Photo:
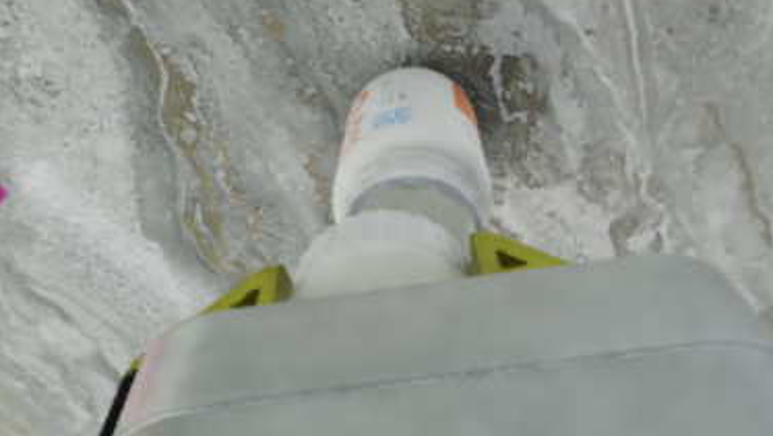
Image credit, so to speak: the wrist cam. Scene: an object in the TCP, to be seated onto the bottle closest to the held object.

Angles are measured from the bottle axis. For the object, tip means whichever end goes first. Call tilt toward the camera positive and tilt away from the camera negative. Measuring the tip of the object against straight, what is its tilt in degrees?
-7°
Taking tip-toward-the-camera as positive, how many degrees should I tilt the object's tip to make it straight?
7 degrees
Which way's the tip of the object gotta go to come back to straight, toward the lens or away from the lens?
Toward
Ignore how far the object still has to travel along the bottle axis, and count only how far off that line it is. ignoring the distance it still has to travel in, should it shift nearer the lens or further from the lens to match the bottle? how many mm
nearer the lens, 3.5 mm
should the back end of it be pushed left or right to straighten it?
left
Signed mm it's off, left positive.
6.2 mm
